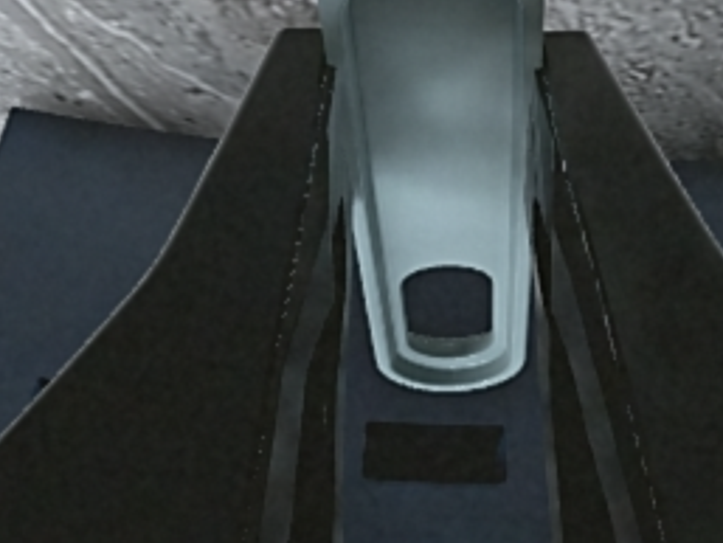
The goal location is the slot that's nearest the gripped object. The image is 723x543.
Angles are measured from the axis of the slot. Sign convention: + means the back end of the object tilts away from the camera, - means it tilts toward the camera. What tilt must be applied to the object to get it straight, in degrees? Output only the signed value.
+3
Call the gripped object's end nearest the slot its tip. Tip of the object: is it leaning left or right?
Right.
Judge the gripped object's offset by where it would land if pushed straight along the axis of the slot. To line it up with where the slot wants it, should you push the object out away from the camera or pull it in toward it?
Pull in
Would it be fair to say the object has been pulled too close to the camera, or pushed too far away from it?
pushed
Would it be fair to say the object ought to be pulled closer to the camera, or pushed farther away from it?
pulled
